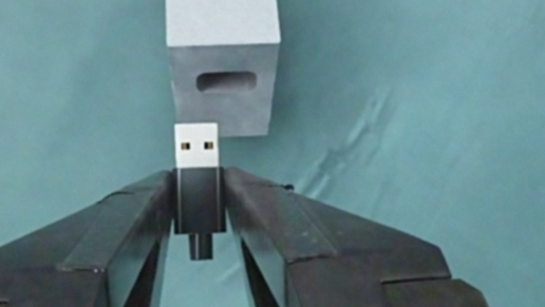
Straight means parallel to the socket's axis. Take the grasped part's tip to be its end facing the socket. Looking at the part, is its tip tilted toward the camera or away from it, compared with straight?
toward

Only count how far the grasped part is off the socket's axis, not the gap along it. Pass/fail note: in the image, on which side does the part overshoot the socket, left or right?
Left

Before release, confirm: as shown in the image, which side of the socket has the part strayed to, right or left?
Left
